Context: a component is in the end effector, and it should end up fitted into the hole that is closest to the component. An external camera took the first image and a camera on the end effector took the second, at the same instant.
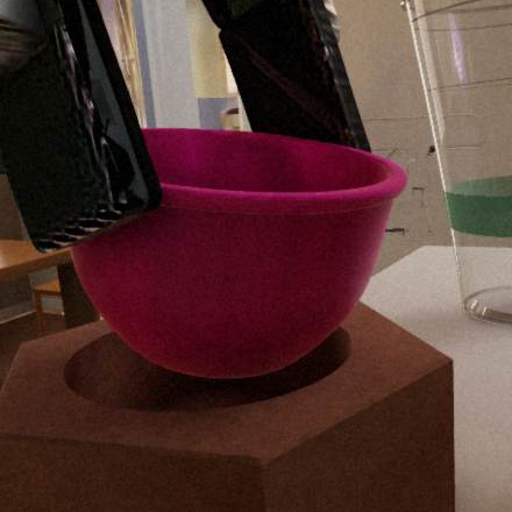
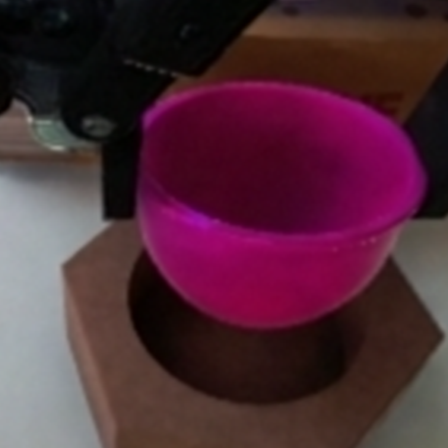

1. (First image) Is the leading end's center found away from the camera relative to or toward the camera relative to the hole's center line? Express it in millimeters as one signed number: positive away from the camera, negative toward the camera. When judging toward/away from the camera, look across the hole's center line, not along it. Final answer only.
-2.8
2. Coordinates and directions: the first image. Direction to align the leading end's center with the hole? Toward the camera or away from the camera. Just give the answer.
away
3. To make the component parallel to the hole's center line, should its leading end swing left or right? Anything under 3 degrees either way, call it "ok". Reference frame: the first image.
right
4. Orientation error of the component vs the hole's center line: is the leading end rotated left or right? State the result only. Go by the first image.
left
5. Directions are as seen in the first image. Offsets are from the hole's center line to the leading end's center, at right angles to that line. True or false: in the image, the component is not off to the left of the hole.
True
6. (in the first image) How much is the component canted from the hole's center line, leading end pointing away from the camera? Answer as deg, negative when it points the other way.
8
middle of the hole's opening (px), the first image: [207, 348]
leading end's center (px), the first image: [215, 335]
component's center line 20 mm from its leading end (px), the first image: [223, 235]
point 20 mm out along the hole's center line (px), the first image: [196, 249]
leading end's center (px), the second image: [251, 278]
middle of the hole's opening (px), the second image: [246, 298]
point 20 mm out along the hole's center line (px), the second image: [260, 245]
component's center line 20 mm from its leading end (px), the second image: [263, 209]
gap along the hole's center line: 3.5 mm
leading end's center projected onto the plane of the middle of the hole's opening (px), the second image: [248, 286]
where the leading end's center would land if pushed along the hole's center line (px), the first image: [217, 352]
